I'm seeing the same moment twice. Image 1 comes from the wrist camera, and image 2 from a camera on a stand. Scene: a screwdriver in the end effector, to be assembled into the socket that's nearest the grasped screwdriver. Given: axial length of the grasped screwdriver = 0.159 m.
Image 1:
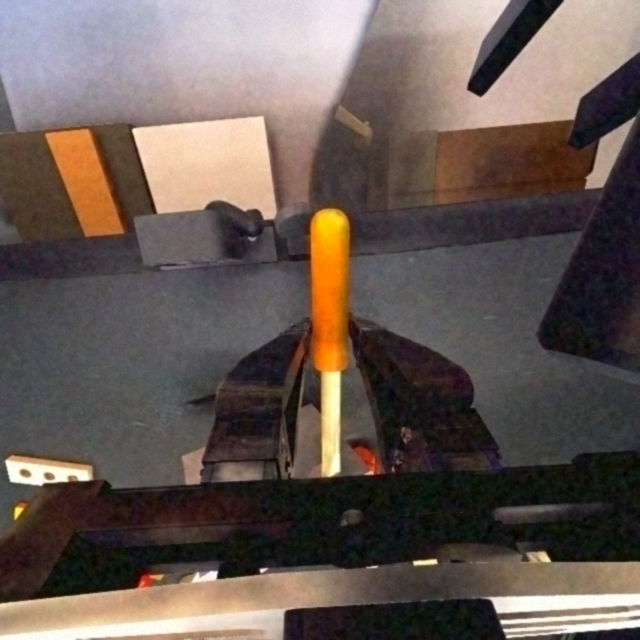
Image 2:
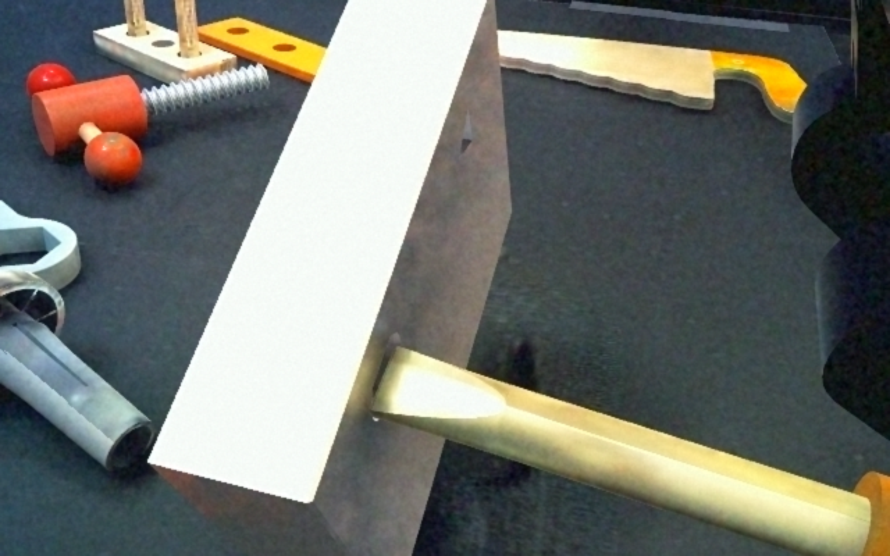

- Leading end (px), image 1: [331, 474]
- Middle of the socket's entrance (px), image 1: [322, 471]
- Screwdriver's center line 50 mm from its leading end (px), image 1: [330, 405]
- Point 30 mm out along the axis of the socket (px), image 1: [322, 436]
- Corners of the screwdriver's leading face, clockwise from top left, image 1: [321, 476], [337, 468], [340, 472], [324, 480]
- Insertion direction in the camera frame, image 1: [0.02, 0.93, 0.36]
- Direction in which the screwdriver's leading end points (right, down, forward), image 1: [0.01, 0.97, 0.25]
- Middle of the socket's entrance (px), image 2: [386, 376]
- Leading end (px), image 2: [382, 380]
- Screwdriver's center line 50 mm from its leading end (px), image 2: [683, 478]
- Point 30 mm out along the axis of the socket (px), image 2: [560, 414]
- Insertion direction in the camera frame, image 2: [-0.96, -0.19, 0.22]
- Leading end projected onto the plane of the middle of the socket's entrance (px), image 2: [376, 379]
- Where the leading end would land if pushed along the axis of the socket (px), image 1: [331, 475]
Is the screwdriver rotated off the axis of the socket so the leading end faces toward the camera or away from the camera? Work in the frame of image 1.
Toward
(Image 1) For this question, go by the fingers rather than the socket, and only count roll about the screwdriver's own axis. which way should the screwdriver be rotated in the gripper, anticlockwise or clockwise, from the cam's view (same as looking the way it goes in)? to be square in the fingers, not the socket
clockwise
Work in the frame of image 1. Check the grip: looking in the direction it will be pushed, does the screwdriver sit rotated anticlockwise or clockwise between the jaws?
It sits rotated anticlockwise between the jaws.
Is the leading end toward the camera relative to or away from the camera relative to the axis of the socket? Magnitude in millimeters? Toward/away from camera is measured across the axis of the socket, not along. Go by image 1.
Toward, 3.0 mm
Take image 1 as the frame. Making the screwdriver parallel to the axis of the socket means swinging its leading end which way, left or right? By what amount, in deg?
Right, 0.2 degrees
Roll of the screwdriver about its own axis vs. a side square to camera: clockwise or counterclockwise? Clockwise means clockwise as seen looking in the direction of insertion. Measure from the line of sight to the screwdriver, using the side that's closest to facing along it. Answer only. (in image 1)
Counterclockwise
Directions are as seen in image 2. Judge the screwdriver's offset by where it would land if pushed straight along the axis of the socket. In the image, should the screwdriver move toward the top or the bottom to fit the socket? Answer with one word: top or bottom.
top
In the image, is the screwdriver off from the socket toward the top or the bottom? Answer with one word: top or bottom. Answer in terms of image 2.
bottom
